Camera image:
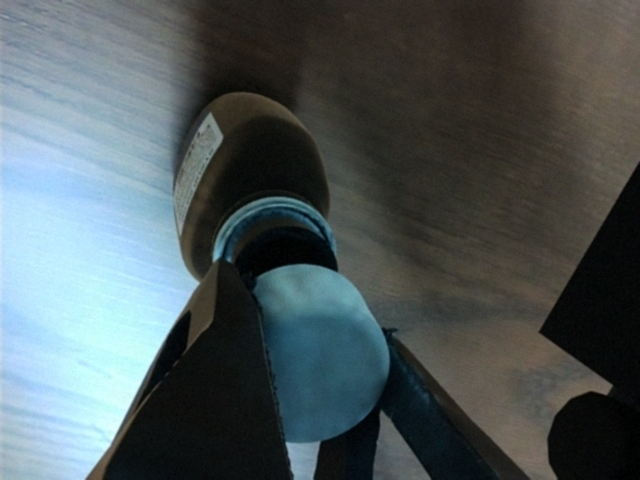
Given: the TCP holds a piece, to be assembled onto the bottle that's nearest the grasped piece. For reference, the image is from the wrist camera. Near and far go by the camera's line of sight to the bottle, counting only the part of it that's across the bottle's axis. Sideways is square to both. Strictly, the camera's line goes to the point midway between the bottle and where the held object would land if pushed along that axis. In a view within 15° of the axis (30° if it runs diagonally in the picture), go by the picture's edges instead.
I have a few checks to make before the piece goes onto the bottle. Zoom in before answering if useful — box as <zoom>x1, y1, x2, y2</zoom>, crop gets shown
<zoom>110, 130, 400, 420</zoom>
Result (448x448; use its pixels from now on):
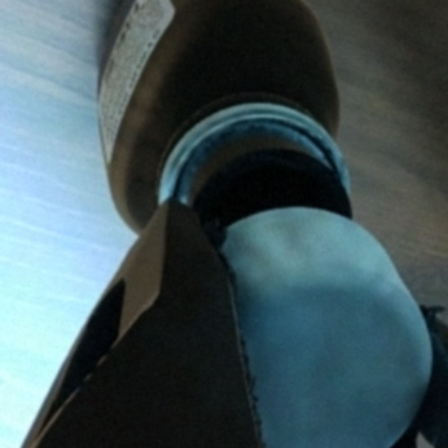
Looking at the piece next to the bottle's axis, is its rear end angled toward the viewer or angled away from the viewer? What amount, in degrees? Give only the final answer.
away, 0.5 degrees
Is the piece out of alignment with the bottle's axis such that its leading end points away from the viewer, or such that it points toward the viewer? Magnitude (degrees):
toward, 0.5 degrees
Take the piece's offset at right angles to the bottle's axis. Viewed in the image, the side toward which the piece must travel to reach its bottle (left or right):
Right
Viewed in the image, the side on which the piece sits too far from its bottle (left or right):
Left
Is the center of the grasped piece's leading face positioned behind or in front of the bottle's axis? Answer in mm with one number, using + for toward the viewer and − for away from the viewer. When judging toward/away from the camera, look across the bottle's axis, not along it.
-1
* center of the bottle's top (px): [271, 230]
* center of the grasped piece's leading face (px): [285, 316]
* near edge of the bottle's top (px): [239, 157]
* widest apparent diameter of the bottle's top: 169 px
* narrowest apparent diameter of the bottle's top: 150 px
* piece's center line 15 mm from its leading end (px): [312, 378]
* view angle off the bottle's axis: 25.8 degrees
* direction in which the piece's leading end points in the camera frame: [-0.23, -0.35, 0.91]
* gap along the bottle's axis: 23 mm
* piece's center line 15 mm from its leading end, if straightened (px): [311, 377]
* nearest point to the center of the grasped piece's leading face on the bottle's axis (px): [305, 303]
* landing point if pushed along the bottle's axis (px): [254, 241]
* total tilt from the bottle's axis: 0.6 degrees
